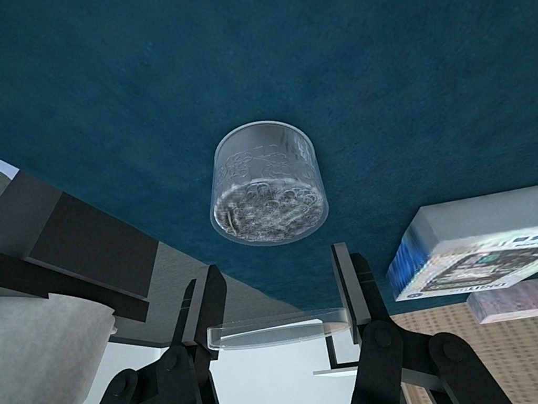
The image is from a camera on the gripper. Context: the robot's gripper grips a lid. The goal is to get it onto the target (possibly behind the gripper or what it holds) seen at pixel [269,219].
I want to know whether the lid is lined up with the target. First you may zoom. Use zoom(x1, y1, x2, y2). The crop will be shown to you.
zoom(130, 130, 370, 370)
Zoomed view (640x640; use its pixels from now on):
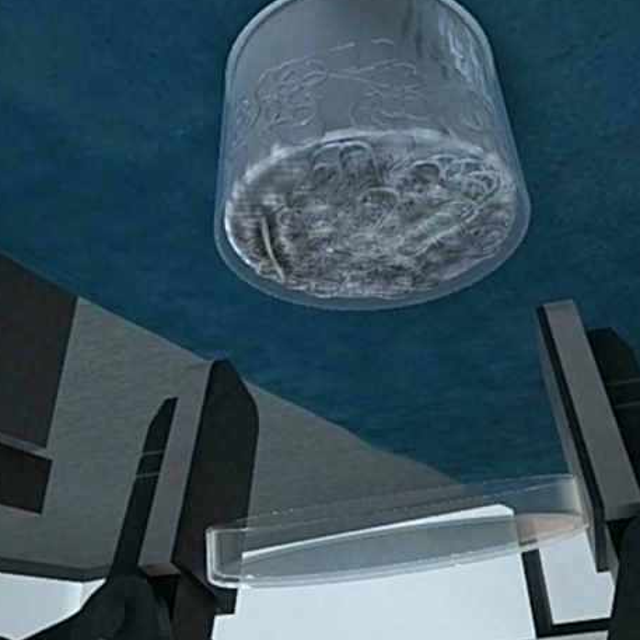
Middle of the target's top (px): x=373, y=238
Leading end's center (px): x=393, y=500
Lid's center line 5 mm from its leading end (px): x=398, y=534
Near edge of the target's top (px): x=365, y=133
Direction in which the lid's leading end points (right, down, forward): [-0.13, -0.92, 0.37]
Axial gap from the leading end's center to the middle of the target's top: 42.0 mm
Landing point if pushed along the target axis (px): x=374, y=275

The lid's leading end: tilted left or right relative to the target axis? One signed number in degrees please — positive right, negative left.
-3

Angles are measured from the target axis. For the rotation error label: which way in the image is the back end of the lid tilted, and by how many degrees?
Right, 3°

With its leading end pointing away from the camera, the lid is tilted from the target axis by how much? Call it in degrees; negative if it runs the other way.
-15

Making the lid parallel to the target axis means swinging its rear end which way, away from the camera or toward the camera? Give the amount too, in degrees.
Toward, 15°

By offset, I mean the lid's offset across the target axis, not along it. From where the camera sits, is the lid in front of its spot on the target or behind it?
behind
